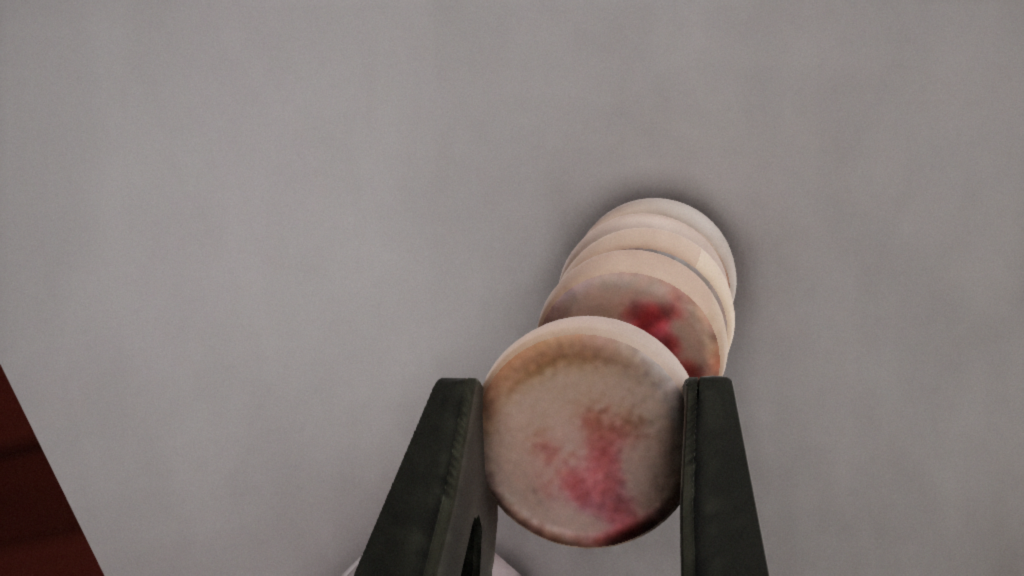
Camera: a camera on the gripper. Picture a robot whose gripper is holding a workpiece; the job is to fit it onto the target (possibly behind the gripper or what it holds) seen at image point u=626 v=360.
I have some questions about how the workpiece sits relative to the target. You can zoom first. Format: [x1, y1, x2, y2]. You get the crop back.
[330, 126, 780, 576]
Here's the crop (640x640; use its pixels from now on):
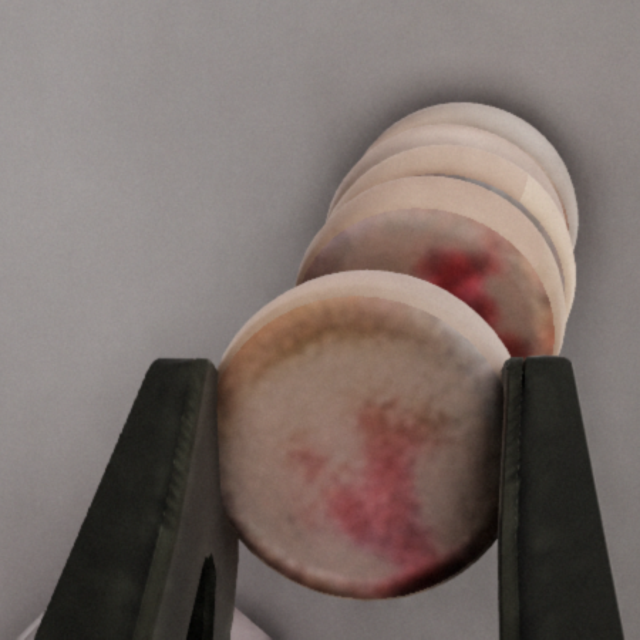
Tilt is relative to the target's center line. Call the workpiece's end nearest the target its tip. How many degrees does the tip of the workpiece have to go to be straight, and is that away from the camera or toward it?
11°, toward the camera
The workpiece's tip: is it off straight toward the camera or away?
Away, by 11°.
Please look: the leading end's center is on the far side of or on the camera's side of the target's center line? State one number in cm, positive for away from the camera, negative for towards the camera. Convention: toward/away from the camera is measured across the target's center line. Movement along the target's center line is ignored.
-0.04
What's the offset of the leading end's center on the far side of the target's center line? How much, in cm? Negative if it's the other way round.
-0.04
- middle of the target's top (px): [421, 333]
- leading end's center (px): [372, 416]
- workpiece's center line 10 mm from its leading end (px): [359, 452]
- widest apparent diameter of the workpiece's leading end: 308 px
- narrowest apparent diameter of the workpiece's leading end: 291 px
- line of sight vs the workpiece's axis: 17°
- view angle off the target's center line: 25°
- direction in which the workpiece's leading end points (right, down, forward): [0.17, -0.17, 0.97]
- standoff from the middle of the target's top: 1.98 cm
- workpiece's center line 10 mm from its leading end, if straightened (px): [354, 473]
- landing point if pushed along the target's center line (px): [401, 323]
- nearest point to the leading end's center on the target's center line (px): [394, 428]
